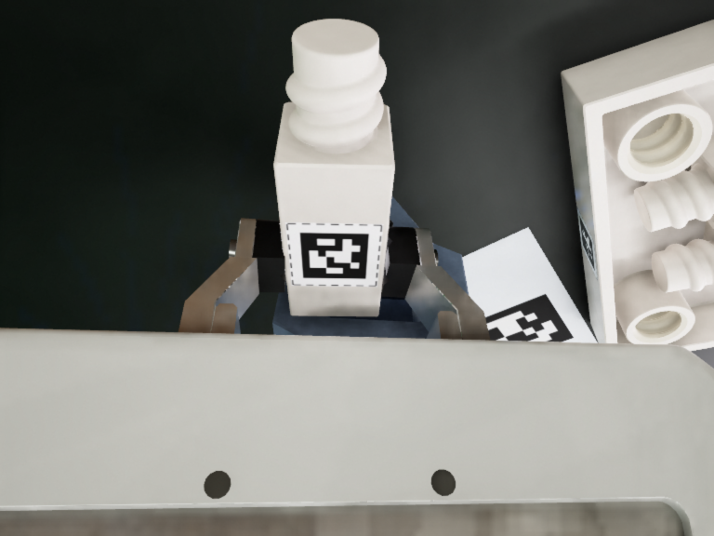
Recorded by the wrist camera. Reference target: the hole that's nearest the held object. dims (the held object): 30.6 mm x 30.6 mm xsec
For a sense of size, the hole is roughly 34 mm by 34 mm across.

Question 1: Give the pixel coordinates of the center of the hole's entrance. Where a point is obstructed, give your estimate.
x=374, y=284
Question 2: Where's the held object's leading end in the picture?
x=335, y=283
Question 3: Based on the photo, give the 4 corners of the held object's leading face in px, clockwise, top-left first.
x=296, y=252, x=375, y=253, x=378, y=318, x=290, y=316
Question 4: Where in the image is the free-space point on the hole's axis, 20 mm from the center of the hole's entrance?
x=377, y=243
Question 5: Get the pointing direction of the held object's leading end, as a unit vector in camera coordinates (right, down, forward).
[-0.03, 0.67, 0.74]
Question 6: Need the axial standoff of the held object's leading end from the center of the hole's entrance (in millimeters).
3.0 mm
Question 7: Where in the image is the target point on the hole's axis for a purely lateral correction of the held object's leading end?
x=375, y=279
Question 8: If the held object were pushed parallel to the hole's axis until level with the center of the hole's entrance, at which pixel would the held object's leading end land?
x=335, y=289
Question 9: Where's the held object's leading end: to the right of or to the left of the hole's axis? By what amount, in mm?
Left, 14.2 mm
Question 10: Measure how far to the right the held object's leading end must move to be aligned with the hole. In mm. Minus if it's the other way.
14.2
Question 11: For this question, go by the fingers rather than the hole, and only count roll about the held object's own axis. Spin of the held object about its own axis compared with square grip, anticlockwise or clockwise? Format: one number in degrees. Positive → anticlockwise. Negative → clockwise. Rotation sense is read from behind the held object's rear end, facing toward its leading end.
-2
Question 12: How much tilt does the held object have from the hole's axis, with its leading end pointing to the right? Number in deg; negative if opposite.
0
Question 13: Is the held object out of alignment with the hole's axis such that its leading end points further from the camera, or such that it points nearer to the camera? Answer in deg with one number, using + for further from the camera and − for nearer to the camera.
5
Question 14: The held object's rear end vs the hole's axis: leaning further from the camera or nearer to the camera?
Nearer
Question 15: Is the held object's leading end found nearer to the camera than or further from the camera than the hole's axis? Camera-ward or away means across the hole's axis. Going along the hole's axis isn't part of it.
Nearer
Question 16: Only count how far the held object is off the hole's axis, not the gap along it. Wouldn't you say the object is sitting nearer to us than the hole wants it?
Yes
